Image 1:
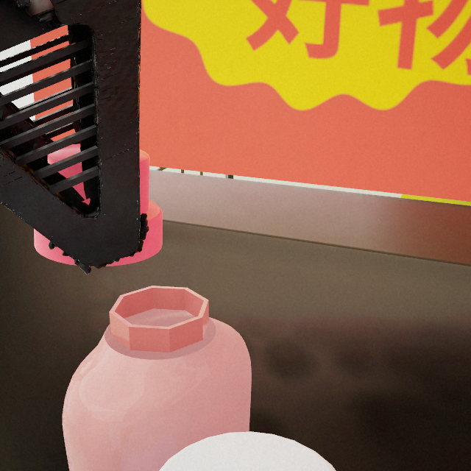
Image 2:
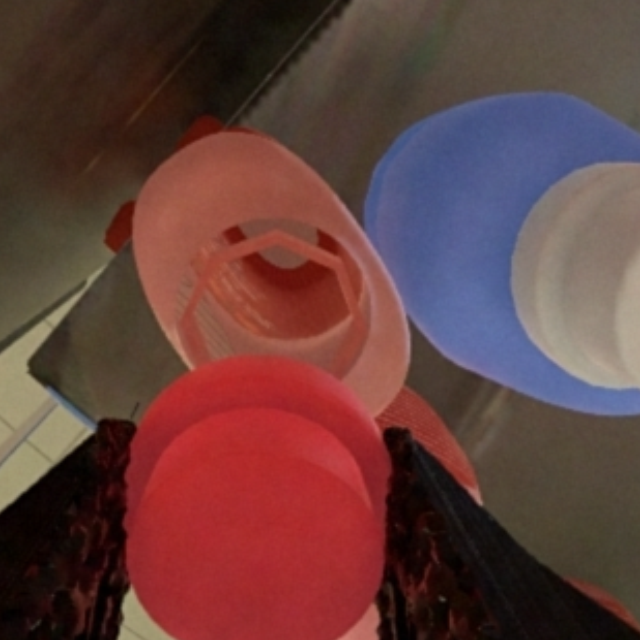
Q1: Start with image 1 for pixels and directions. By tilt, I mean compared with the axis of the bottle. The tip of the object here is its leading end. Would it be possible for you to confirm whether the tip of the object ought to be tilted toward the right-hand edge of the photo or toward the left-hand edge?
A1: It ought to be tilted toward the right-hand edge.
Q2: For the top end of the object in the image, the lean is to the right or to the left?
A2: right
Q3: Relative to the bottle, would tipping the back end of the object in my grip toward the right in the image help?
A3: No
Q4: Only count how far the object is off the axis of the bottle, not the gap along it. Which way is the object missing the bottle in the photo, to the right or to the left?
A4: It's missing it to the left.
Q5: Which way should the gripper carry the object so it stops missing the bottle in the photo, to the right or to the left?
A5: It should carry it to the right.
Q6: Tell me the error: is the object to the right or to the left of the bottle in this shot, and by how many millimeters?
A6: To the left, 16.8 millimeters
